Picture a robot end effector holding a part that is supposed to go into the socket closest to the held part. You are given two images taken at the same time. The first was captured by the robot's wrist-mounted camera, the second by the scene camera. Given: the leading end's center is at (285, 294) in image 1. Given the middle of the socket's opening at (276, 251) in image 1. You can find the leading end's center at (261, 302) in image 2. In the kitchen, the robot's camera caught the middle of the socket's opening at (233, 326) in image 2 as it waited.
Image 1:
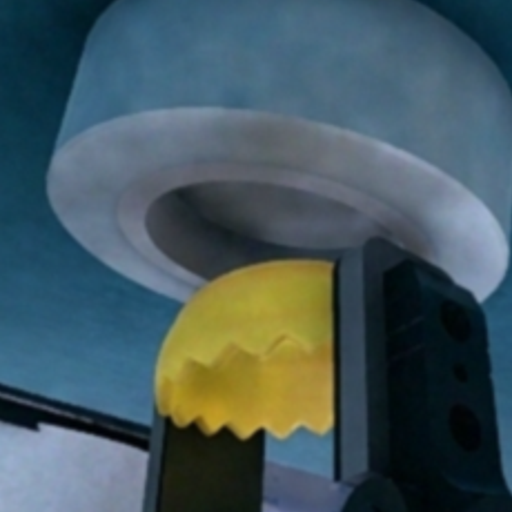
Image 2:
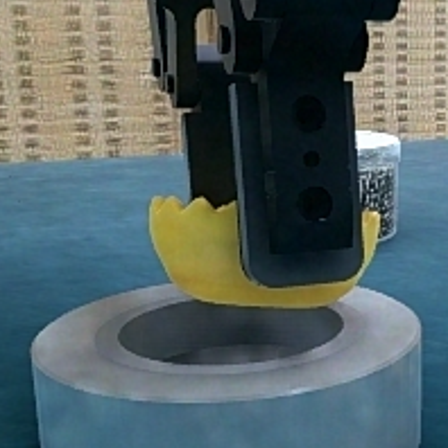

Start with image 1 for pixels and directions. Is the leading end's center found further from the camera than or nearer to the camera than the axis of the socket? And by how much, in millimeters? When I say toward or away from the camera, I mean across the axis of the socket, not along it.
5.6 mm further
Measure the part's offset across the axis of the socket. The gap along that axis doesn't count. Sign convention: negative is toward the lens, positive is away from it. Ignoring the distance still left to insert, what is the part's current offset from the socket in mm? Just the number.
5.6
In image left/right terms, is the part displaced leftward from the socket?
No
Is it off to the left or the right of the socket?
right
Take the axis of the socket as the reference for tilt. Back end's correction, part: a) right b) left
b
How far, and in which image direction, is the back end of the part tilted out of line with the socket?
14° to the right
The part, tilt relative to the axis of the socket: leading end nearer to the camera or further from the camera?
Further
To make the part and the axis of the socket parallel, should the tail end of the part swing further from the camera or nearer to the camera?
Further
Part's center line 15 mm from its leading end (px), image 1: (292, 371)
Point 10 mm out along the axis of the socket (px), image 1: (266, 303)
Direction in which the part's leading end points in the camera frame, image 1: [-0.09, -0.92, 0.37]
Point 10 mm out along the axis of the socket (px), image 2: (231, 281)
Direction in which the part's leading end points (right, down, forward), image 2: [-0.06, 1.00, 0.00]
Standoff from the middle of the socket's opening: 5.6 mm
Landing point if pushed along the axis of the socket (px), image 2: (262, 327)
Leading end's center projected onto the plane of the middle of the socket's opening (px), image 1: (290, 267)
